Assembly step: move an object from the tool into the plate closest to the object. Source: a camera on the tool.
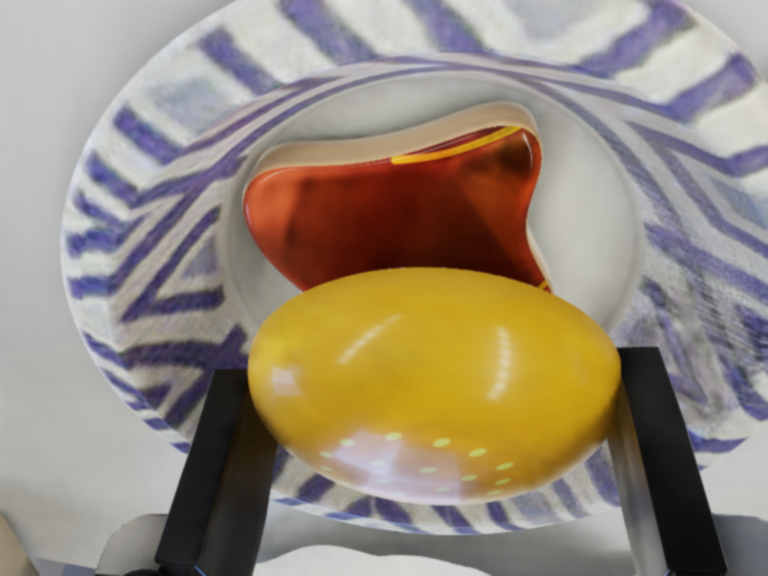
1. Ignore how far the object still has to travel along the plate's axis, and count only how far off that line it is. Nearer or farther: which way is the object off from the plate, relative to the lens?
Nearer
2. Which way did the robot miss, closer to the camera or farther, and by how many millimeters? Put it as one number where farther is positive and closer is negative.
-1.4 mm
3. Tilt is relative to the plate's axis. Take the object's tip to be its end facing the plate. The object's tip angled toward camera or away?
toward
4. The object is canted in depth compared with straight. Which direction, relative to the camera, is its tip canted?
Toward the camera
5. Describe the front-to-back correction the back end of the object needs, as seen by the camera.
Leaning toward the camera
